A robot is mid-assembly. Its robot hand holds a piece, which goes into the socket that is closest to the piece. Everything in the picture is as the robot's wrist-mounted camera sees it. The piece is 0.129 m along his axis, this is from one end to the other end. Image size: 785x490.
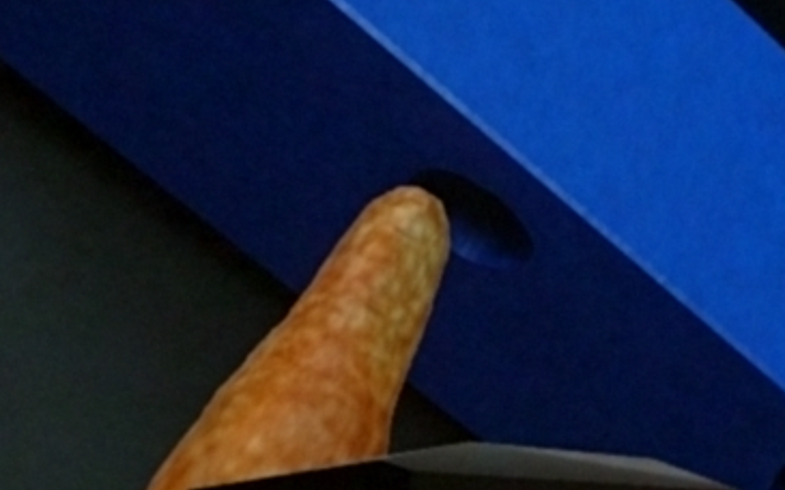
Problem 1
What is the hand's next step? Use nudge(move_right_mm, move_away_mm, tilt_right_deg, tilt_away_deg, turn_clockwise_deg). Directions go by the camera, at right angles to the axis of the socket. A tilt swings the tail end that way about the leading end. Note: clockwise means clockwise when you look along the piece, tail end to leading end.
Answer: nudge(4.5, 6.6, -5, -6, 0)
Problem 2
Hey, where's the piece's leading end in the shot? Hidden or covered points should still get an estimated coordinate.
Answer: (427, 190)
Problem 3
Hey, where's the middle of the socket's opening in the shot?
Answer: (467, 220)
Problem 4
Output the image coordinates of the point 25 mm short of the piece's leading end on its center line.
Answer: (299, 437)
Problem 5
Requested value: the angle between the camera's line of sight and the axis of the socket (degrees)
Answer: 63°
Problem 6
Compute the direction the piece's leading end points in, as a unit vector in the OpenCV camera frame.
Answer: [0.46, -0.89, 0.09]
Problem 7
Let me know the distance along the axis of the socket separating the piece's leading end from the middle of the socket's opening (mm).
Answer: 3.2 mm
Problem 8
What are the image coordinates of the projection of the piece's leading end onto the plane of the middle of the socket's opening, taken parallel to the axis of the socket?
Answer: (445, 163)
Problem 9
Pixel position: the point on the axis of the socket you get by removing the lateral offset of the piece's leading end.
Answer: (450, 247)
